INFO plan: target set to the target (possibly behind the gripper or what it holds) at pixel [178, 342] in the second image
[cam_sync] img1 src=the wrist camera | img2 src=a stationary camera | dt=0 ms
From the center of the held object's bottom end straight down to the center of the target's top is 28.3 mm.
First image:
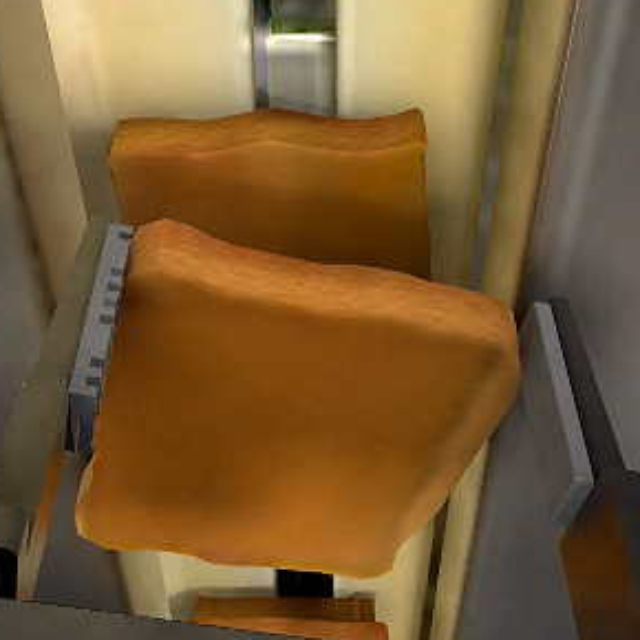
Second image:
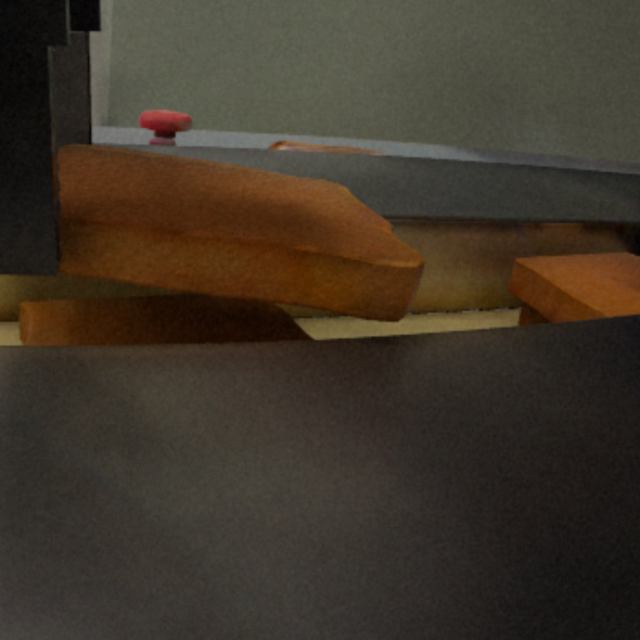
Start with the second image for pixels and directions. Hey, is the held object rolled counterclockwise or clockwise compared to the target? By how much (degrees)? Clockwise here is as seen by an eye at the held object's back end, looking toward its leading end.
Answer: Clockwise, 18 degrees
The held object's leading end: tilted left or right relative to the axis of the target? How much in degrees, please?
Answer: Left, 4 degrees
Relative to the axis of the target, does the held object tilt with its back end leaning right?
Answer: Yes
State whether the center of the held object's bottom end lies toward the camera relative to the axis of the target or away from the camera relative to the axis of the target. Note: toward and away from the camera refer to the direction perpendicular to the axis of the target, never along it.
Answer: Away
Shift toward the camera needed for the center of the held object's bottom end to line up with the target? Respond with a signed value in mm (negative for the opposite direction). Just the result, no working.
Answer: 1
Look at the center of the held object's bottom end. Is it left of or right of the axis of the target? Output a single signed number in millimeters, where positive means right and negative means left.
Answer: 5
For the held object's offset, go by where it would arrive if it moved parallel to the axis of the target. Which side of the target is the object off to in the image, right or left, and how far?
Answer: Right, 5 mm
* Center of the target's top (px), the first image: [284, 299]
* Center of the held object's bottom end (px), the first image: [280, 408]
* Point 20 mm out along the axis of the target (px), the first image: [281, 363]
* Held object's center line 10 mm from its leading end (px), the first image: [278, 446]
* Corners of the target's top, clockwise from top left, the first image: [96, 150], [447, 135], [433, 416], [160, 424]
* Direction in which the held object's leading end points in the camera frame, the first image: [0.05, -0.78, 0.63]
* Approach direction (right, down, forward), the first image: [0.02, -0.74, 0.67]
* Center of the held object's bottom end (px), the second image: [208, 241]
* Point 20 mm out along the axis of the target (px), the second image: [186, 272]
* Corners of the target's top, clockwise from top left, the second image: [14, 295], [267, 289], [374, 393], [40, 419]
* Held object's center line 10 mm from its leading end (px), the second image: [214, 204]
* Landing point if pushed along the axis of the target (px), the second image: [196, 342]
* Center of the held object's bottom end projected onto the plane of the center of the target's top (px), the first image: [283, 315]
